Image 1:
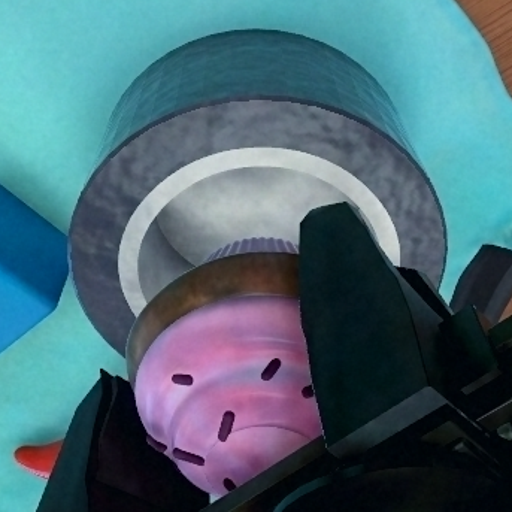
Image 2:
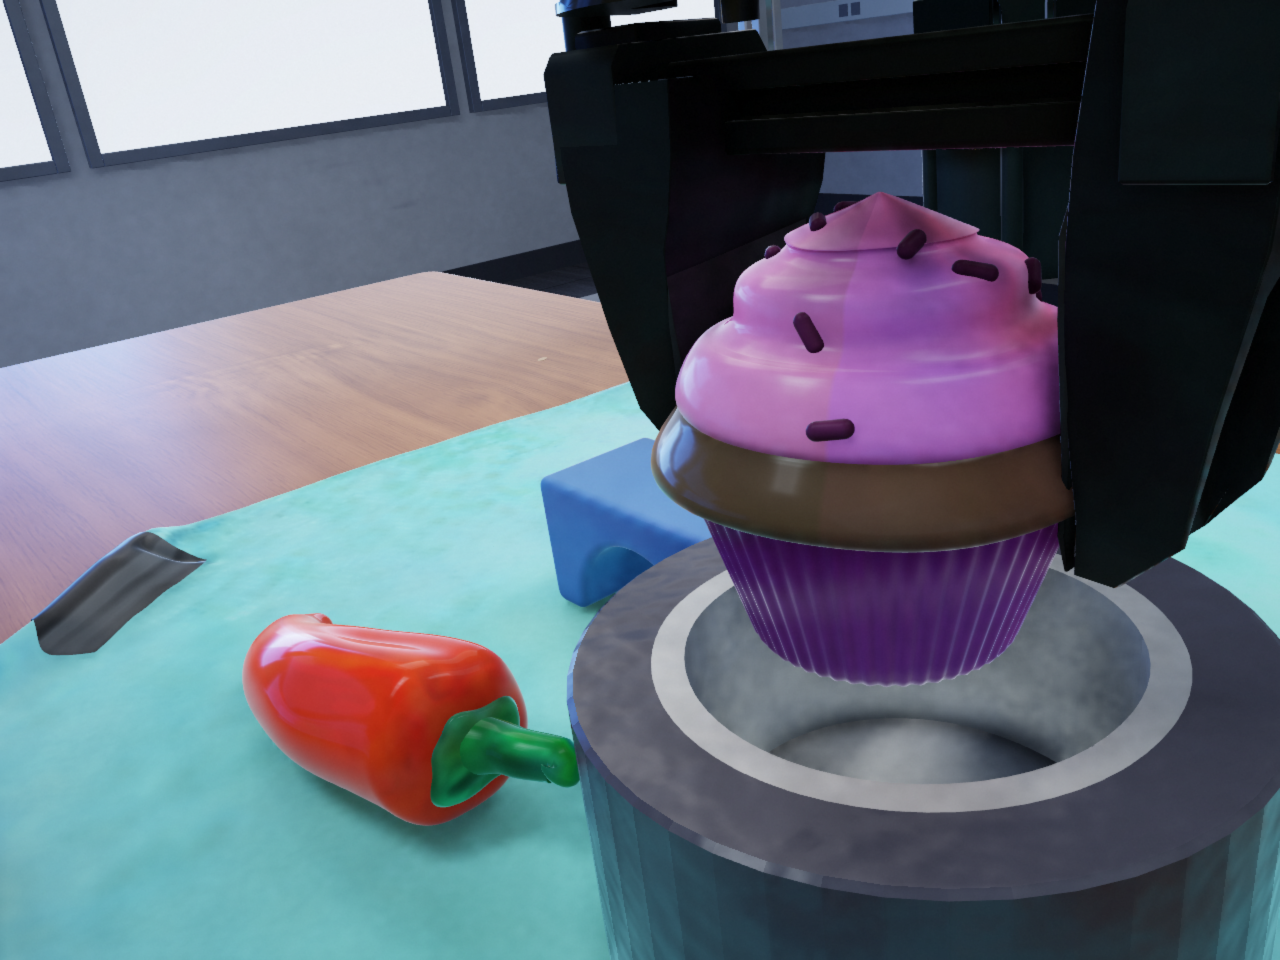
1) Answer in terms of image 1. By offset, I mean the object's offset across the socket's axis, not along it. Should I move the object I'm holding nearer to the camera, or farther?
I should move it nearer.
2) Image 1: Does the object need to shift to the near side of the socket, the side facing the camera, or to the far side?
near
